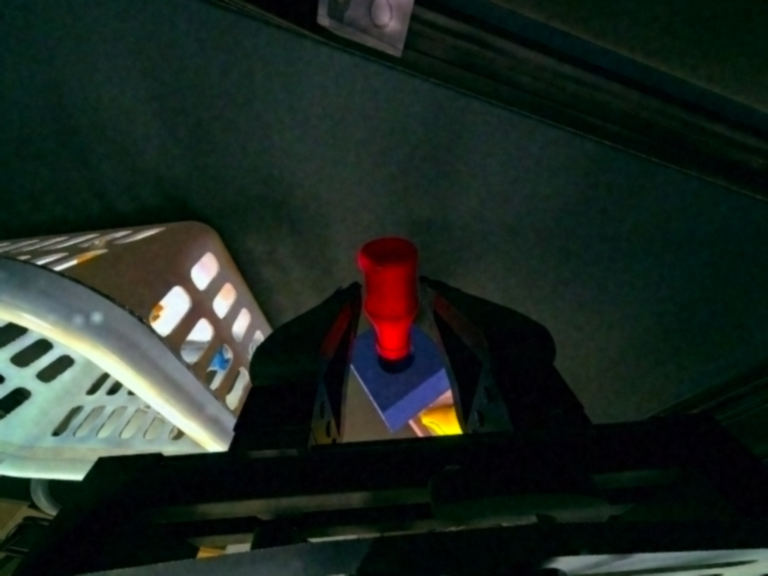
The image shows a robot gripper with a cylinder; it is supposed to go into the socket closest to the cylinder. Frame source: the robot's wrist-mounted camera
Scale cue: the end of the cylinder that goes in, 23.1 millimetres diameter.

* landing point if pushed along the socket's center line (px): (397, 358)
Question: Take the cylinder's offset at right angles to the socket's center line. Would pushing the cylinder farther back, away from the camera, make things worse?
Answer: No
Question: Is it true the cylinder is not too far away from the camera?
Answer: Yes
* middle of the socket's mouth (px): (396, 356)
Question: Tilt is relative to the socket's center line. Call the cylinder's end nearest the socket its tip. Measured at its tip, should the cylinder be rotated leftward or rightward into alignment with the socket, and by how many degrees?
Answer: Rightward, 11°
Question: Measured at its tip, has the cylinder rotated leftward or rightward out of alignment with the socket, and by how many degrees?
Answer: Leftward, 11°
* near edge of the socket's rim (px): (402, 372)
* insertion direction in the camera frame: [0.26, 0.77, 0.58]
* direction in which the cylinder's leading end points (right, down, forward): [0.06, 0.80, 0.60]
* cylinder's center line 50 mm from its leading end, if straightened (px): (373, 291)
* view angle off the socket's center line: 40 deg
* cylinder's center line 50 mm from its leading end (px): (390, 288)
